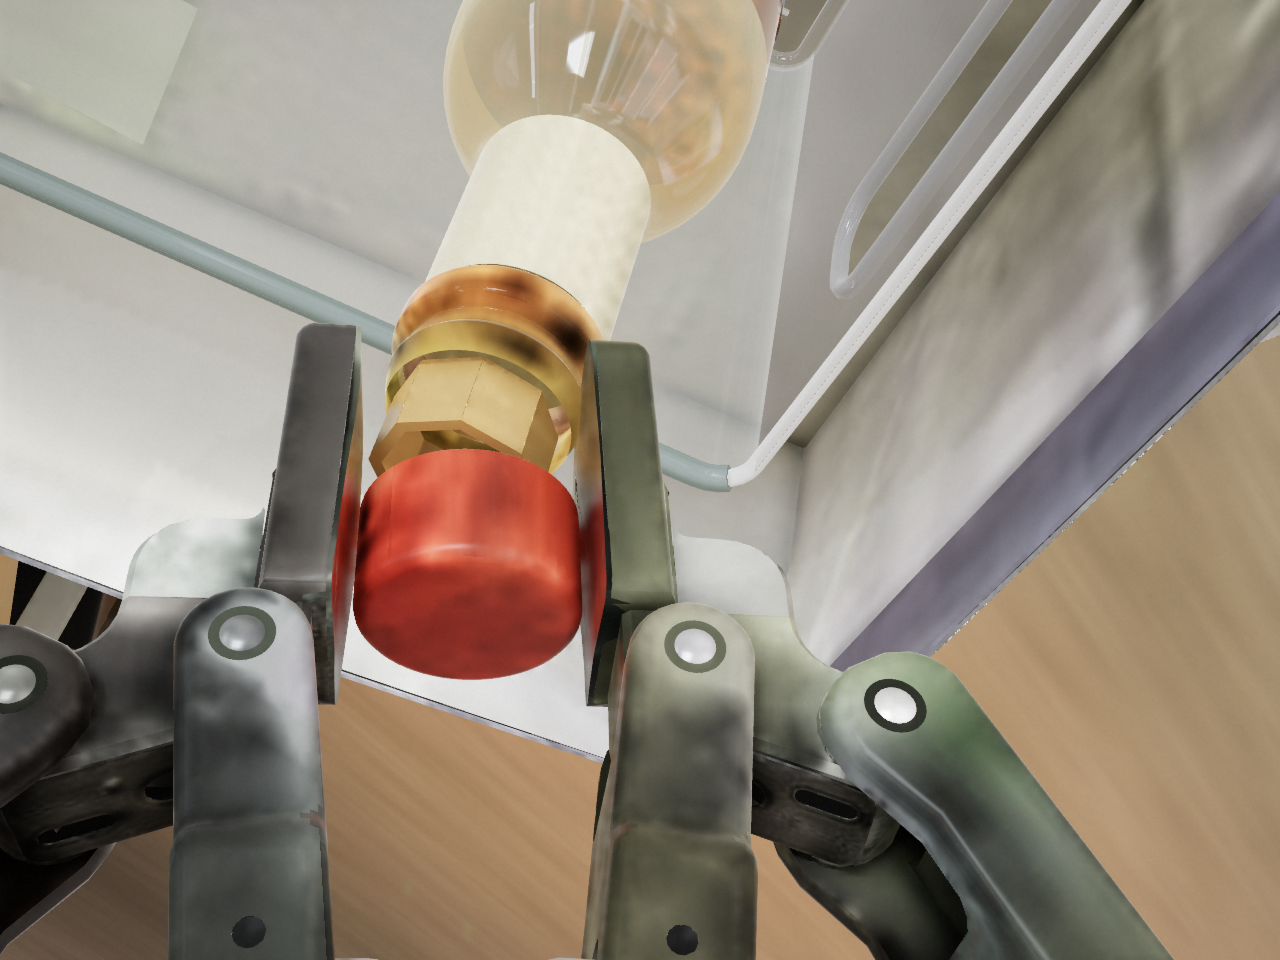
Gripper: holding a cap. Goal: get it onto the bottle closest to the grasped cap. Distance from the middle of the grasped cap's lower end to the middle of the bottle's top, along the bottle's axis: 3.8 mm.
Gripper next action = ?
Tilt the cap's tail end 13 deg left, pivoting on its leading end. Move the cap 0.30 cm left. Then guide it straight on.
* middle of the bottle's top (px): (454,480)
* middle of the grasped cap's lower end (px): (470,519)
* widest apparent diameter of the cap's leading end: 219 px
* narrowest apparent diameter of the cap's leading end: 136 px
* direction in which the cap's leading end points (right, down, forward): [-0.04, -0.77, 0.63]
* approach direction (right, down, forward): [0.17, -0.72, 0.67]
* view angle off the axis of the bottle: 50 deg
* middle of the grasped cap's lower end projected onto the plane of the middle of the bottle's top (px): (478,495)
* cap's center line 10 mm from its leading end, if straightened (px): (446,588)
